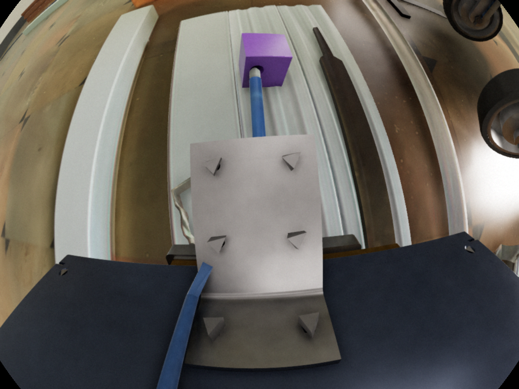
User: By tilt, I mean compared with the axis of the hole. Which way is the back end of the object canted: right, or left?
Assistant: It's canted left.

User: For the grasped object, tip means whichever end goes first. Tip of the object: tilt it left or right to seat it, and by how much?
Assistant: Left by 5°

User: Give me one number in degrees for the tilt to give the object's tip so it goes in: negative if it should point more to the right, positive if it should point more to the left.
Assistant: +5°

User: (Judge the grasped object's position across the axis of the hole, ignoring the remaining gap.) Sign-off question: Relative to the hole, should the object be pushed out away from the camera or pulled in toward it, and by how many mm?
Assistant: Out away from the camera, 4.5 mm

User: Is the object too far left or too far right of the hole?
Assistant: left

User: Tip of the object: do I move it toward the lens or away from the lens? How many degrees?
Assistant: Away from the lens, 3°
